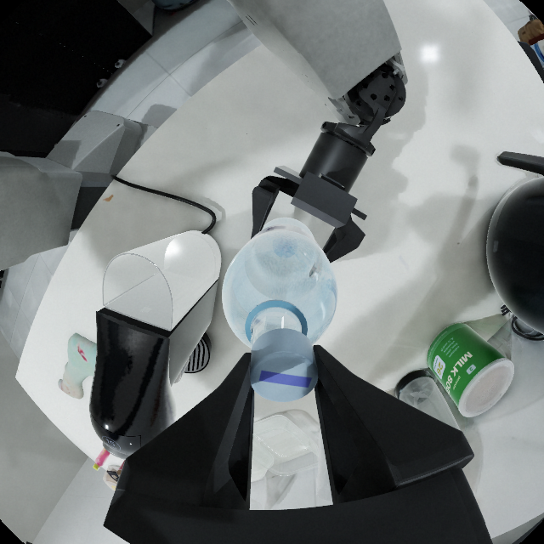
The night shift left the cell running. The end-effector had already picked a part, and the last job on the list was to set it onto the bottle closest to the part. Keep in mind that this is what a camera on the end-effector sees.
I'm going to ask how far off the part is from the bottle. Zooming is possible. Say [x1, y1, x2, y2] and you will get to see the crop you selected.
[220, 290, 340, 410]
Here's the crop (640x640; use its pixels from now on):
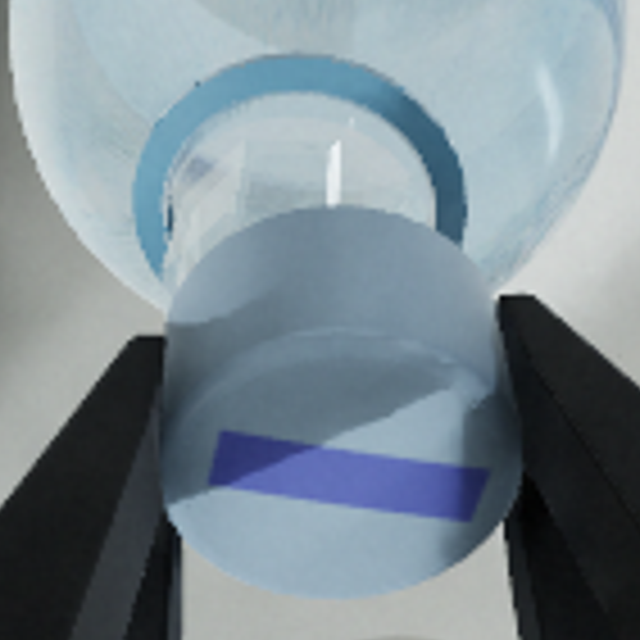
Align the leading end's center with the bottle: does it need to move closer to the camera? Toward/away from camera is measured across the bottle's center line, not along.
yes
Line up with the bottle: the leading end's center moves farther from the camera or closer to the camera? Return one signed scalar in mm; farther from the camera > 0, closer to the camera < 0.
-1.5
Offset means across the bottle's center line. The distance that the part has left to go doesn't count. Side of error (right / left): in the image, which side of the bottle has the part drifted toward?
Right
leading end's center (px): (332, 349)
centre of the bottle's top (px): (286, 317)
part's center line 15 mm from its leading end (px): (340, 463)
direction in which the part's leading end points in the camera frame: [-0.01, -0.30, 0.95]
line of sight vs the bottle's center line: 33 degrees
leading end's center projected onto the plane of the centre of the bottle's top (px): (333, 335)
